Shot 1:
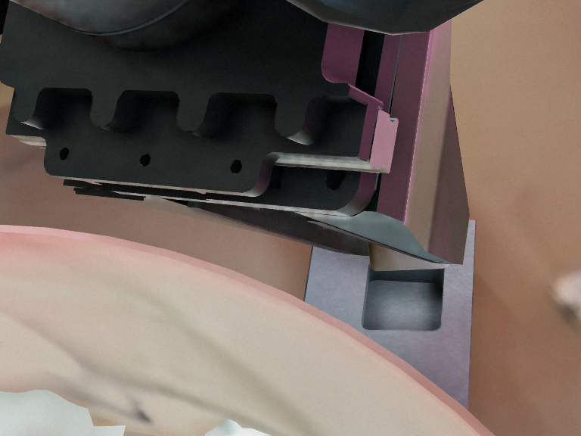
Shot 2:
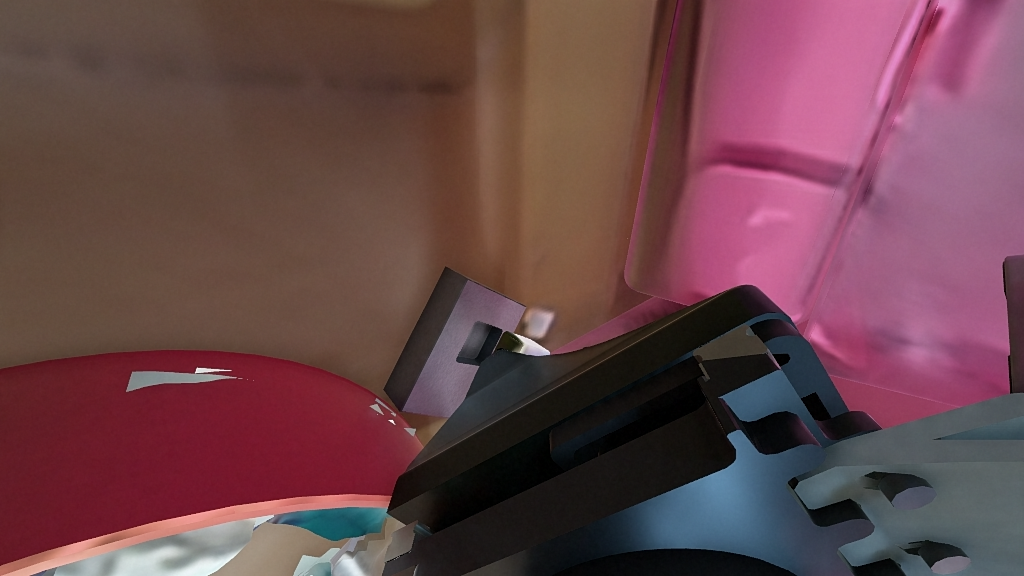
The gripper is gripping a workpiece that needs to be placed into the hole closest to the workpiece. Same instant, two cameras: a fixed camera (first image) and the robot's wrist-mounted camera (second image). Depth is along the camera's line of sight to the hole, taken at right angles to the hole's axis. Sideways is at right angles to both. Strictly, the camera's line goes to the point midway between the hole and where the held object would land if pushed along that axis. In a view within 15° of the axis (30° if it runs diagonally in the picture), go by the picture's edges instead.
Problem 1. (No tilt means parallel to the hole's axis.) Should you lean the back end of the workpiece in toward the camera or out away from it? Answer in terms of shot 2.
away
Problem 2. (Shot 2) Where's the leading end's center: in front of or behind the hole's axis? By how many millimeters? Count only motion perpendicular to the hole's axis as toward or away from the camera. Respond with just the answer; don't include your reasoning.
0.5 mm behind
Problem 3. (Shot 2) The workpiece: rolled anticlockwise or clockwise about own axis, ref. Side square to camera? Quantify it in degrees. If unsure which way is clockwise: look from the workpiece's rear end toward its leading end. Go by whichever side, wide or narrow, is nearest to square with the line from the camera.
12.6° anticlockwise
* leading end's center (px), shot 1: (412, 236)
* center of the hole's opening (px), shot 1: (403, 295)
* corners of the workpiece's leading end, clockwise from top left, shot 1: (377, 202), (453, 204), (449, 273), (369, 270)
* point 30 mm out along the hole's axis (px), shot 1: (407, 220)
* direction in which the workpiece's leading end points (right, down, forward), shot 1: [0.12, 0.66, 0.74]
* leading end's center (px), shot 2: (508, 356)
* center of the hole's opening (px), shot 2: (480, 345)
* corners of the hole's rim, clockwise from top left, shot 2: (476, 319), (503, 329), (483, 369), (454, 361)
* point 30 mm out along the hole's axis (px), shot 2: (516, 372)
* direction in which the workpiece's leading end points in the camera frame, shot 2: [-0.57, -0.27, 0.78]
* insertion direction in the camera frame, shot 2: [-0.61, -0.31, 0.73]
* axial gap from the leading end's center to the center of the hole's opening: 19.6 mm
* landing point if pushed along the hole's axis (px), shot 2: (485, 339)
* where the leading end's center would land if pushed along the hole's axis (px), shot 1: (409, 284)
